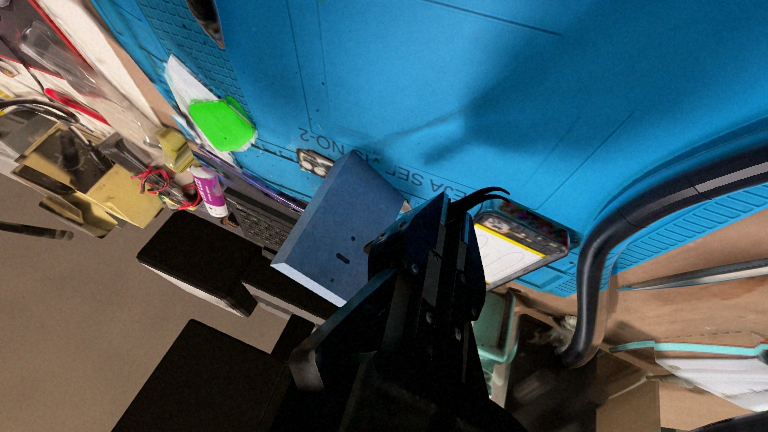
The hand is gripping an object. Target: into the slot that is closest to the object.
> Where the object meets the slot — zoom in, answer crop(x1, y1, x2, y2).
crop(270, 200, 370, 300)
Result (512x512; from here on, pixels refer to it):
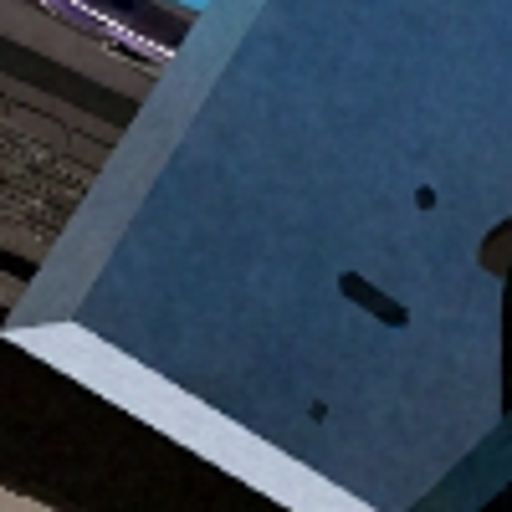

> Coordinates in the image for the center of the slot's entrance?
x=374, y=300

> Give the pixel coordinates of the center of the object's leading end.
x=490, y=265

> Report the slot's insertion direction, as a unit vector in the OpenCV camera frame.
[-0.62, 0.18, 0.76]

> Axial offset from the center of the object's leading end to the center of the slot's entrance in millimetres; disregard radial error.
26.8 mm

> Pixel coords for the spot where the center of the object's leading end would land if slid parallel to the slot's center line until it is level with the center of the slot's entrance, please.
x=386, y=281

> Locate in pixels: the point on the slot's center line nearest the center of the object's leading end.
x=477, y=287

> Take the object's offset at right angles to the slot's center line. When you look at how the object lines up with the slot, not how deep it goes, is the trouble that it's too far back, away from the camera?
Yes

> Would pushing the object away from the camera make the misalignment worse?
Yes

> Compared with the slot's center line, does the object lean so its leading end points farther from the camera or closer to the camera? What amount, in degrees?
Hard to tell from this view: probably between 19° closer and 9° farther. A closer look or another angle would help.

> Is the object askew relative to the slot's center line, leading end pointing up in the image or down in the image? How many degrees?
Unclear from this view: somewhere between 6° up and 22° down. I'd look again from closer, or from another side.
